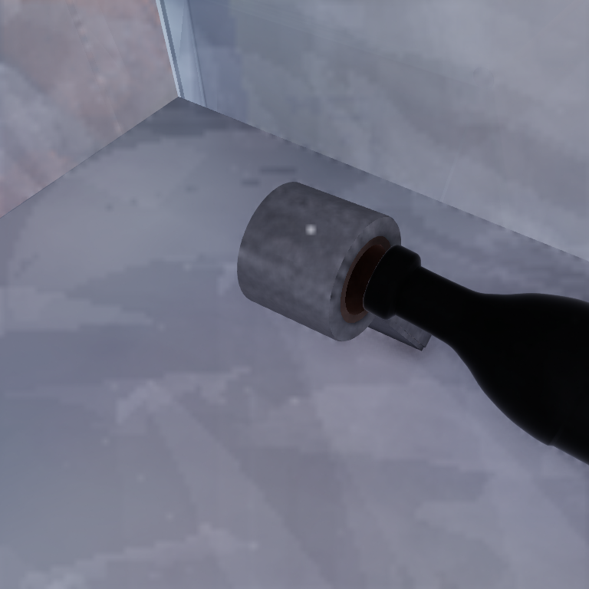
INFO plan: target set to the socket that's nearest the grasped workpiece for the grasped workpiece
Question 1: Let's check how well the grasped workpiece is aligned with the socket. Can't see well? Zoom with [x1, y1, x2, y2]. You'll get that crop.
[239, 150, 589, 500]
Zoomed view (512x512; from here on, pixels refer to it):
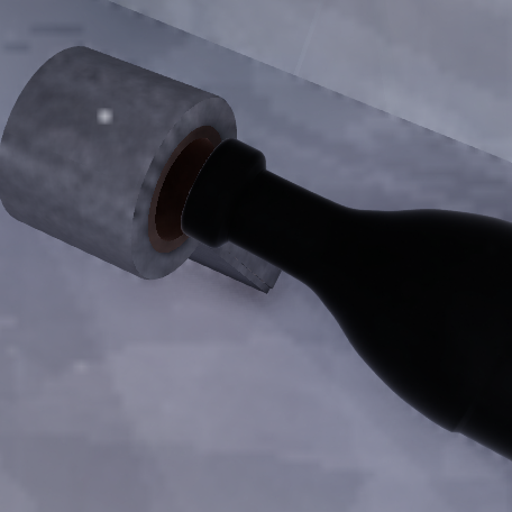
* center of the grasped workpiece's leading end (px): (203, 183)
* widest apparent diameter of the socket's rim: 110 px
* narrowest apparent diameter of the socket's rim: 46 px
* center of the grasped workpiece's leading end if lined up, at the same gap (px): (208, 199)
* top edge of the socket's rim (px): (207, 138)
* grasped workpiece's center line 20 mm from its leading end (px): (317, 241)
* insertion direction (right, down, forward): [-0.80, -0.36, 0.48]
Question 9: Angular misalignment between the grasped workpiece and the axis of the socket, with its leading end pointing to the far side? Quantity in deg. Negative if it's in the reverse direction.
-11.9
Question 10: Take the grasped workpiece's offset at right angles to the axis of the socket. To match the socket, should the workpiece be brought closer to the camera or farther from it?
Farther
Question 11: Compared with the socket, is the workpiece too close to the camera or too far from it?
Too close
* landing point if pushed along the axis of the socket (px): (181, 174)
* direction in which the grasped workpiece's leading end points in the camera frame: [-0.85, -0.45, 0.28]
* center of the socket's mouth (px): (186, 189)
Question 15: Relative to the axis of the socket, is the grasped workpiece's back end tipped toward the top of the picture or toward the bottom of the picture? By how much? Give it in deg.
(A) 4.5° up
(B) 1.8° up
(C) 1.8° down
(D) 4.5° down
D
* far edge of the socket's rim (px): (206, 198)
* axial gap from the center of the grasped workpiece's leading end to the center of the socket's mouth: 4.2 mm
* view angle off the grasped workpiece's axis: 78.0°
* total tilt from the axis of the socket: 12.7°
